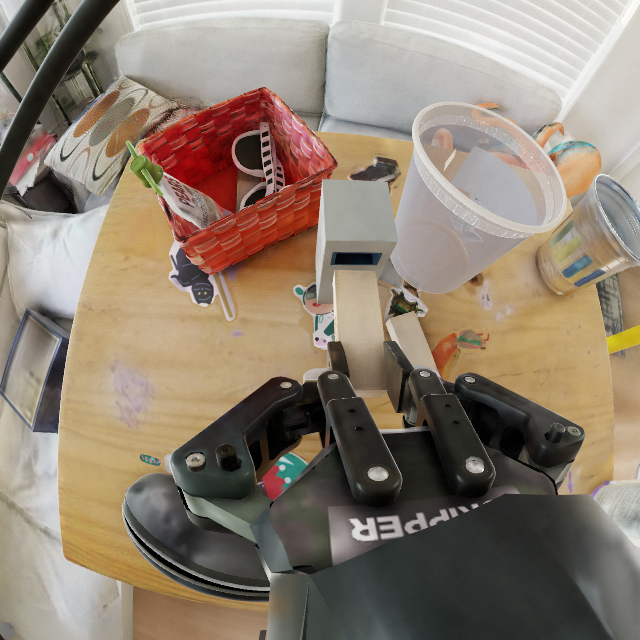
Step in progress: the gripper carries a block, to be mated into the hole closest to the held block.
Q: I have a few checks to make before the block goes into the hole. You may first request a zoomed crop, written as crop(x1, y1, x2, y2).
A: crop(200, 210, 450, 460)
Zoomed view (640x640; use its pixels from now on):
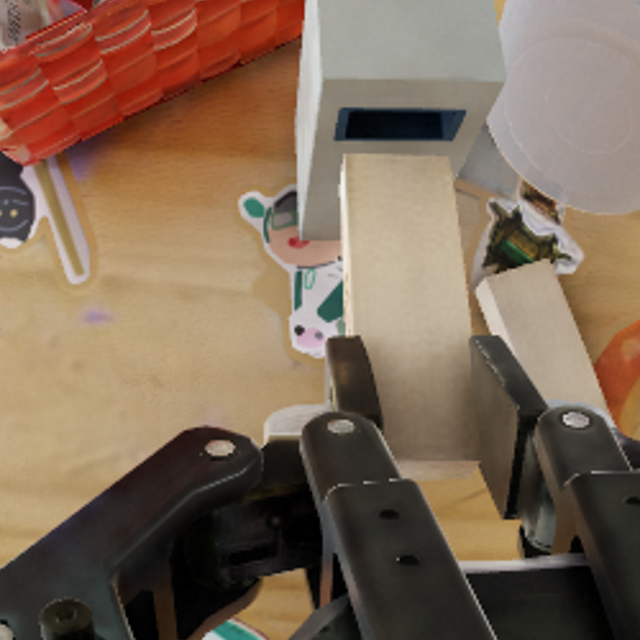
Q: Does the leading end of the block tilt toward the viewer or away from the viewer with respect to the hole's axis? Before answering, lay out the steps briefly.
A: If it were straight, the block would be seen about 66° from end-on
It's seen about 53° from end-on
Its tail end leans 66 - 53 = 13° toward the viewer, so its leading end points away from the viewer
=> Away
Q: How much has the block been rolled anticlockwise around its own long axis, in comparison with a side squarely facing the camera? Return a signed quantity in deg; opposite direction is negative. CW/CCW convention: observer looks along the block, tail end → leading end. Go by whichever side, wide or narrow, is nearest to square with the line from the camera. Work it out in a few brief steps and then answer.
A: Across its leading end, its midline runs from x=341, y=170 to x=444, y=172
Square to the camera, that would run from x=341, y=175 to x=445, y=166
So it's rolled about 10° clockwise
=> -10
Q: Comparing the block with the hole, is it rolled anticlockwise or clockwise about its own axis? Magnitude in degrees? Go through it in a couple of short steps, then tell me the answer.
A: Across its leading end, its midline runs from x=341, y=170 to x=444, y=172
Matched to the hole, that would run from x=341, y=169 to x=444, y=172
So it's rolled about 0°
=> 0°
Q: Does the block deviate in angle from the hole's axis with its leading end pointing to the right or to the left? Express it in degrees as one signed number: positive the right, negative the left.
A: 0
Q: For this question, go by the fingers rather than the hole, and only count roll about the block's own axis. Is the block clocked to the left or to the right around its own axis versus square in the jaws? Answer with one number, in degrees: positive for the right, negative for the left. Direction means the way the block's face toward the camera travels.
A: 0
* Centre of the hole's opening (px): x=398, y=125
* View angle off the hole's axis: 62°
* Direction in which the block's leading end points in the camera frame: [-0.01, -0.87, 0.50]
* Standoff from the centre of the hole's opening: 12.3 mm
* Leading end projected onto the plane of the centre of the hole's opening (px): x=389, y=126
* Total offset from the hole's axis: 2.3 mm
